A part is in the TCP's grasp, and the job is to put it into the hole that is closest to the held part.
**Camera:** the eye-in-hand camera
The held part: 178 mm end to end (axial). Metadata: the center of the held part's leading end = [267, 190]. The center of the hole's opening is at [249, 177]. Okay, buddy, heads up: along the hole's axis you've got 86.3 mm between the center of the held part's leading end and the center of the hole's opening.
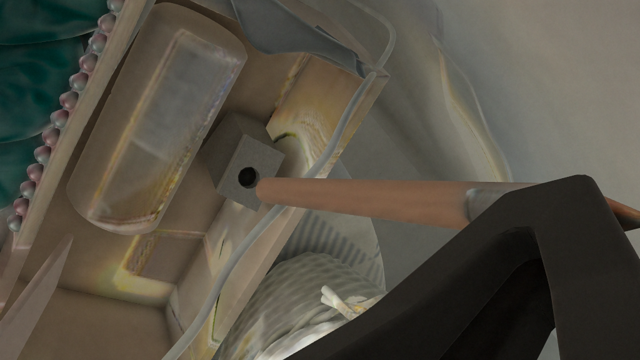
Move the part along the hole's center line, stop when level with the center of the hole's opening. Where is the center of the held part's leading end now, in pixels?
[246, 176]

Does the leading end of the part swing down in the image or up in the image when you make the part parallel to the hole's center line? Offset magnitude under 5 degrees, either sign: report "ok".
ok

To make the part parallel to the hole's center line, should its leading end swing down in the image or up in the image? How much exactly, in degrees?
up, 3 degrees

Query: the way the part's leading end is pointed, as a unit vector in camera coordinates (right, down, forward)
[-0.36, -0.01, 0.93]

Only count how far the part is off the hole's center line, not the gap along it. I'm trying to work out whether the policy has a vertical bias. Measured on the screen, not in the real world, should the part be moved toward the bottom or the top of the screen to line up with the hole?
Bottom

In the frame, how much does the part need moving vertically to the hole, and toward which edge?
0.8 mm, toward the bottom edge

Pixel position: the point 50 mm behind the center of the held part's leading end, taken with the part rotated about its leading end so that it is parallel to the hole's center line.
[288, 203]
